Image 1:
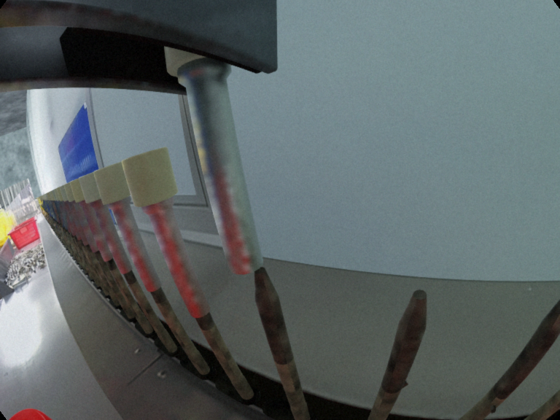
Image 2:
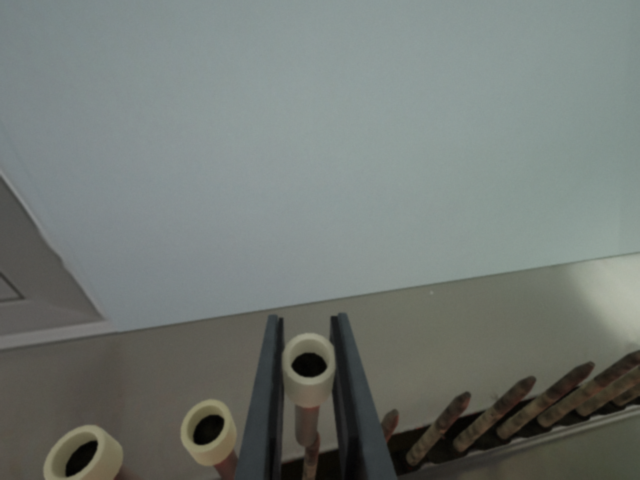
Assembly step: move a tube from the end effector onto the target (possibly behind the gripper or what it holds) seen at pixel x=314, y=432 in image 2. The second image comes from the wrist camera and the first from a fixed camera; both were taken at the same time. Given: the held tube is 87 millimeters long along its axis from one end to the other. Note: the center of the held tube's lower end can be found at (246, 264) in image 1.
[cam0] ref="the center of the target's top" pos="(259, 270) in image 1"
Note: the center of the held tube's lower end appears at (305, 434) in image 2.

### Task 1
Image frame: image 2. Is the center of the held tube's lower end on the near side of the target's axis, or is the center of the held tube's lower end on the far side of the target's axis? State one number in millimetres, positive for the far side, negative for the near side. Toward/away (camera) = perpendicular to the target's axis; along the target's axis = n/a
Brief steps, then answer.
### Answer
Image 2: leading end at (305, 434), target at (314, 432)
Image 1: leading end at (246, 264), target at (259, 270)
Let g be the gap along the axis, d the offset away from image 2's camera, and s the offset to the right in image 2
s ≈ -4.5 mm
In image 2 it looks -1.5 mm out along the axis: 0.29 g + 0.96 d + 0.04 s = -1.5
In image 1 it looks 3.0 mm out along the axis: 0.84 g + 0.28 d - 0.47 s = 3.0
Solving: g = 1.7 mm, d = -1.9 mm
Final answer: -1.9
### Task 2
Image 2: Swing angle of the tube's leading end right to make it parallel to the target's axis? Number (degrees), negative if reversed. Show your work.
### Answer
Leading end at (305, 434)
50 mm back along its center line: (307, 397)
If it were straight, that would be at (308, 397)
The difference has a component of 0.7 px left
At about 2.16 px/mm, that's 0.7 / 2.16 = 0.3 mm
Its back end leans asin(0.3 / 50) = 0° that way
Final answer: 0
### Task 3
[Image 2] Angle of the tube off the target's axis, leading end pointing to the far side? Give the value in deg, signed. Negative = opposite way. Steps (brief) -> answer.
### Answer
Leading end at (305, 434)
50 mm back along its center line: (307, 397)
If it were straight, that would be at (308, 397)
The difference has a component of 0.7 px to the far side
At about 2.26 px/mm, that's 0.7 / 2.26 = 0.3 mm
Its back end leans asin(0.3 / 50) = 0° that way
Final answer: 0
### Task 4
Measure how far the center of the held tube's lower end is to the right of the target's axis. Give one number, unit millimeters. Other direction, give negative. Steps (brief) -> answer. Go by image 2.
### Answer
Leading end at (305, 434), target at (314, 432)
Gap along the axis ≈ 1.7 mm
Pushed straight on, it lands at (305, 435)
Its miss has a component of 7.8 px left
Scale that way ≈ 1.74 px/mm
Offset = 7.8 / 1.74 = 4.5 mm
Final answer: -4.5
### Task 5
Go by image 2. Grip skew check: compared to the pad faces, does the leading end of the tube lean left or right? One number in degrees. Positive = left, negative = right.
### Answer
1
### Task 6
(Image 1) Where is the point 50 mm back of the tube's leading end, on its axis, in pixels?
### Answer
(211, 114)
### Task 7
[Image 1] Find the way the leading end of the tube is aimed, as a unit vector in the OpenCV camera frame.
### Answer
[0.16, 0.93, 0.33]
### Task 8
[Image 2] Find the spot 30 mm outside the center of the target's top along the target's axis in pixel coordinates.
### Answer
(316, 412)
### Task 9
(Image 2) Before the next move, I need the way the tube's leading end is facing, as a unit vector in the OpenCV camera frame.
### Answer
[-0.05, 0.76, 0.65]
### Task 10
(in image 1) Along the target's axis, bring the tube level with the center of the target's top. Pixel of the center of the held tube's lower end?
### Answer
(247, 268)
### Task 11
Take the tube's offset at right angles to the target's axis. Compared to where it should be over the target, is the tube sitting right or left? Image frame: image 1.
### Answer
left
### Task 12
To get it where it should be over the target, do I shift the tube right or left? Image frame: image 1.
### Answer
right
